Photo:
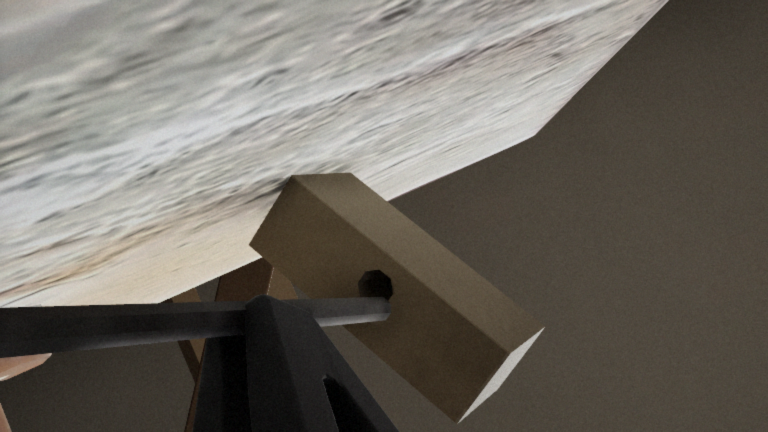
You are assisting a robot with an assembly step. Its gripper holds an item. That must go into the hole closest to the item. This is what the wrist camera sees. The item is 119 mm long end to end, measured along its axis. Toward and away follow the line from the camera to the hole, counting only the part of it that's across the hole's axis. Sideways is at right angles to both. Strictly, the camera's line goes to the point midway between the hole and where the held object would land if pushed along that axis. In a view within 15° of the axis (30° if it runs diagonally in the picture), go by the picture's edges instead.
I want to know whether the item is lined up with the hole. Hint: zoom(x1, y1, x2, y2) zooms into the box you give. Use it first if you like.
zoom(250, 200, 470, 420)
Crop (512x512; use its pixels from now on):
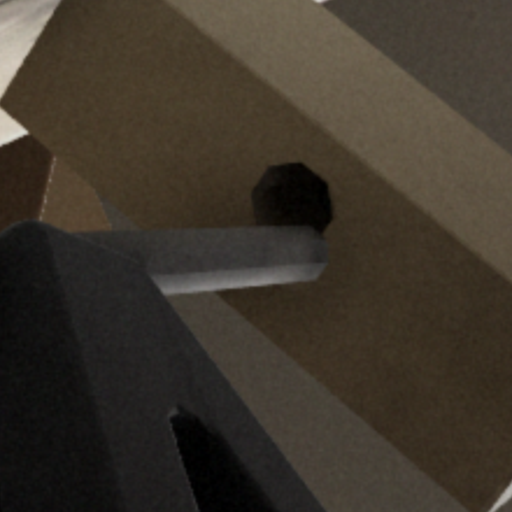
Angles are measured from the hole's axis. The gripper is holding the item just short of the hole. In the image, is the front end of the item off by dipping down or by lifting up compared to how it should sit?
down
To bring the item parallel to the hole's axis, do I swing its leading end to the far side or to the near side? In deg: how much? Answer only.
5 deg to the near side
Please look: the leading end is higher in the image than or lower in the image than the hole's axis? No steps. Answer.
lower
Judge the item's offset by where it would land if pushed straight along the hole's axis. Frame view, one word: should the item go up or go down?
up
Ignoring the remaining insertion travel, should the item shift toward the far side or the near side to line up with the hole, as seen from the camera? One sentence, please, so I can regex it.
It should shift toward the far side.
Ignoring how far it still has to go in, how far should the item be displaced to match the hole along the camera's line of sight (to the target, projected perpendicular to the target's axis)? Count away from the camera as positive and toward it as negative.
+5.1 mm
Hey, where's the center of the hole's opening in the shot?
(291, 205)
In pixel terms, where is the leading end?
(304, 253)
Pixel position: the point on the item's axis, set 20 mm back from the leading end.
(218, 259)
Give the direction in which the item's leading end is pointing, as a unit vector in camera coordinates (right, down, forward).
[0.35, 0.07, 0.93]
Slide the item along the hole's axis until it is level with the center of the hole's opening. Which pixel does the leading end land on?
(352, 234)
